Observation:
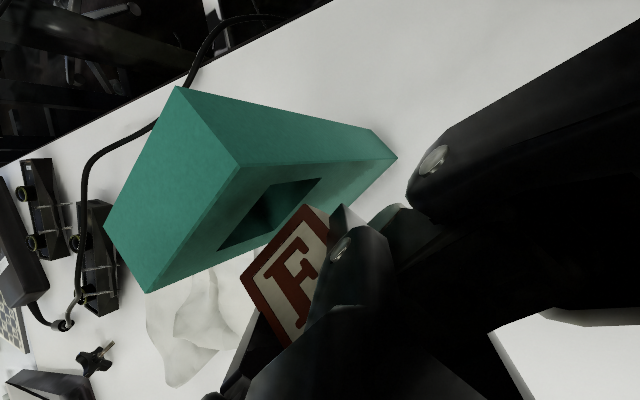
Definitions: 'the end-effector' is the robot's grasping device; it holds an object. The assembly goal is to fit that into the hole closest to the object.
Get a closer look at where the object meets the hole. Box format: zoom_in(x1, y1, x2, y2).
zoom_in(140, 120, 390, 370)
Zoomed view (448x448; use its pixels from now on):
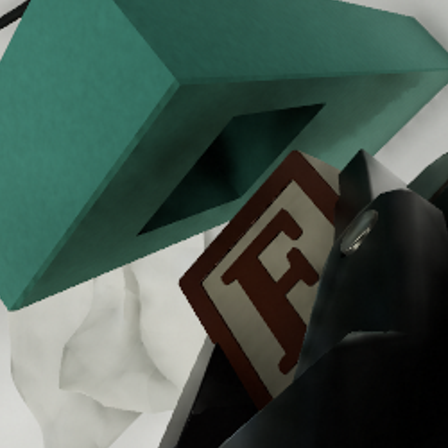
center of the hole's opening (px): (237, 165)
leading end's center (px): (283, 228)
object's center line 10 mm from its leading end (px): (315, 269)
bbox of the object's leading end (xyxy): [175, 146, 371, 288]
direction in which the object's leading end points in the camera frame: [-0.59, -0.62, 0.52]
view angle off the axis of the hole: 73°
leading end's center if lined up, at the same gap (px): (286, 225)
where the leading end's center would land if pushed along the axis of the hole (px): (235, 167)
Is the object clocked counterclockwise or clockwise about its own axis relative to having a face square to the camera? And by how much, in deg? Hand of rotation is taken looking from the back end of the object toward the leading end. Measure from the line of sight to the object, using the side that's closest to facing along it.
counterclockwise, 20°
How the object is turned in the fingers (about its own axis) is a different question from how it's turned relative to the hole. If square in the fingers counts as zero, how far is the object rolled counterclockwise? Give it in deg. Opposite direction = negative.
-2
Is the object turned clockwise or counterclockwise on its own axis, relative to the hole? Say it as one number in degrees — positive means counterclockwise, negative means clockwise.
-15
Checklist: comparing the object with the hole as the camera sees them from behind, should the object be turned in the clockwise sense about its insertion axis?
No
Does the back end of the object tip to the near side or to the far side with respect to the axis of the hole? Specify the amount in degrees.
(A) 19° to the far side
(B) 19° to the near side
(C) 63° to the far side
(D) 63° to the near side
B
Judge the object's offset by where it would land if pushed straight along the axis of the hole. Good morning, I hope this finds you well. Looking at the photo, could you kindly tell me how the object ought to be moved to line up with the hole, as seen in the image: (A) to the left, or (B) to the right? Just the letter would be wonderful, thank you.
B
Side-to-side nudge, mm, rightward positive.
0.6 mm
